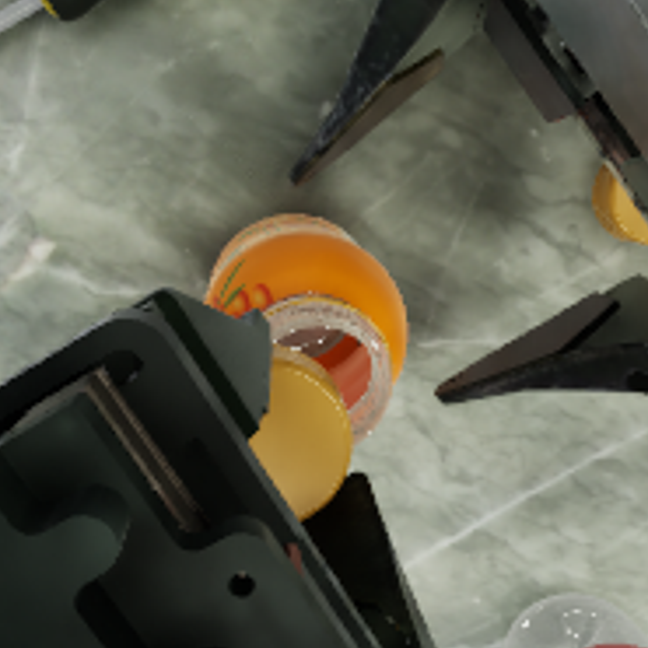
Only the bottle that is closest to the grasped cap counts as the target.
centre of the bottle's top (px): (317, 390)
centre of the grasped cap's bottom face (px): (260, 427)
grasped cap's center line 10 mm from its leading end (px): (262, 443)
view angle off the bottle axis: 20°
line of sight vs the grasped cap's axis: 21°
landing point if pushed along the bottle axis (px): (260, 419)
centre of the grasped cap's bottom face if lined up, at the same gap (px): (319, 397)
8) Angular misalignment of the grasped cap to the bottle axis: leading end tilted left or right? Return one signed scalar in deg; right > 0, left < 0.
-2
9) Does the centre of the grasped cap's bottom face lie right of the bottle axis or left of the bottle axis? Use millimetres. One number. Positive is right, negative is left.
-15
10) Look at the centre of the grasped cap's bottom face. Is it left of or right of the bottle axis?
left
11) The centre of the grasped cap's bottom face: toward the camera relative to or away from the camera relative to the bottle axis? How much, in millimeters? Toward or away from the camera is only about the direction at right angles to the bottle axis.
away, 5 mm
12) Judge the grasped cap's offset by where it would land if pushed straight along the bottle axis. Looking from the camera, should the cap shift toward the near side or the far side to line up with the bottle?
Near side
